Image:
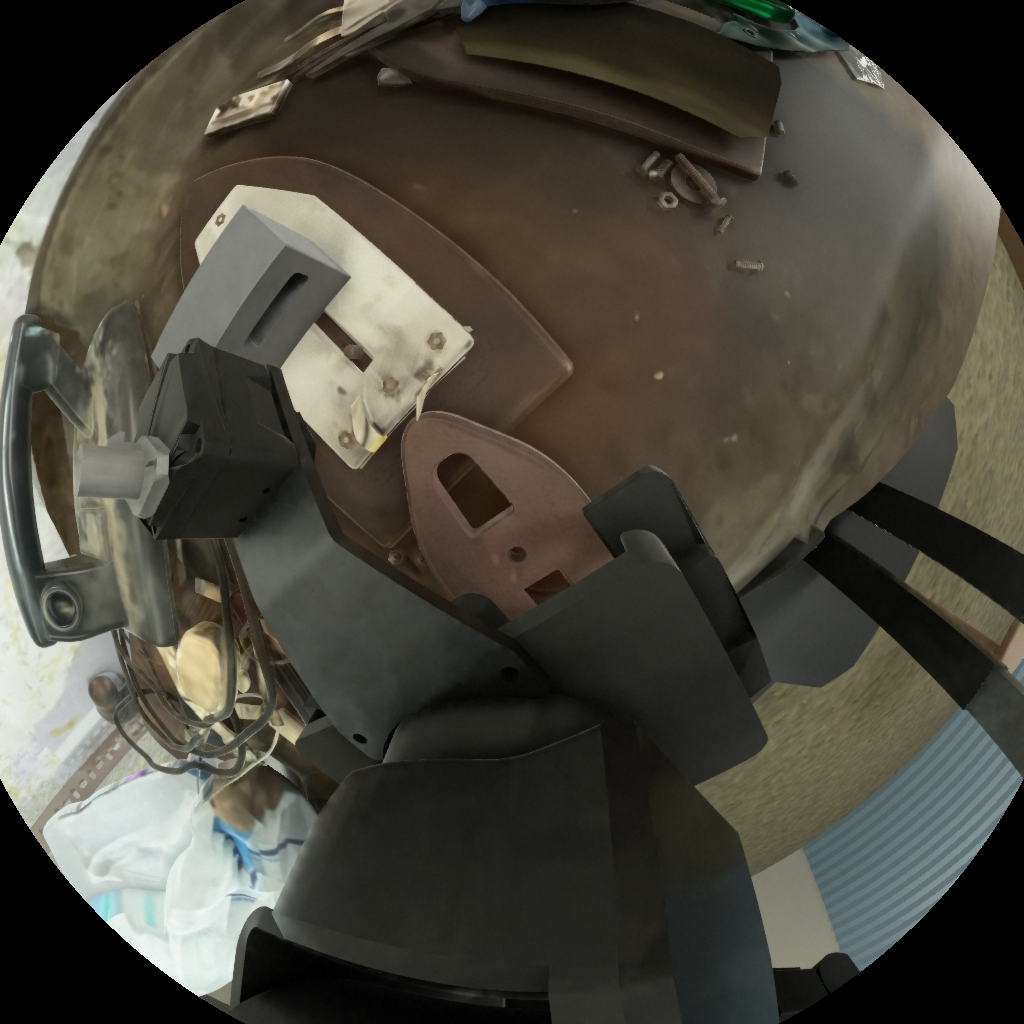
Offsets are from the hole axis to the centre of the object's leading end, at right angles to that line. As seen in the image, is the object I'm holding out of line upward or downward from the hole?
upward
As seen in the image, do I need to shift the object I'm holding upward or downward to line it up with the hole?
downward
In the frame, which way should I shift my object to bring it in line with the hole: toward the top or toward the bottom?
bottom
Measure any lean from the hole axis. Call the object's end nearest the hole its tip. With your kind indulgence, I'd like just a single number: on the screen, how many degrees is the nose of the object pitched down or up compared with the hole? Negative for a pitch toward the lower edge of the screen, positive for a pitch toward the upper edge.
+7.4°
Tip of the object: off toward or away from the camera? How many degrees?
Toward, 4.0°
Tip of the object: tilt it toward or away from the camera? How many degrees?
Away, 4.0°
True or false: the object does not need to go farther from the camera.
True
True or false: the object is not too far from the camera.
False
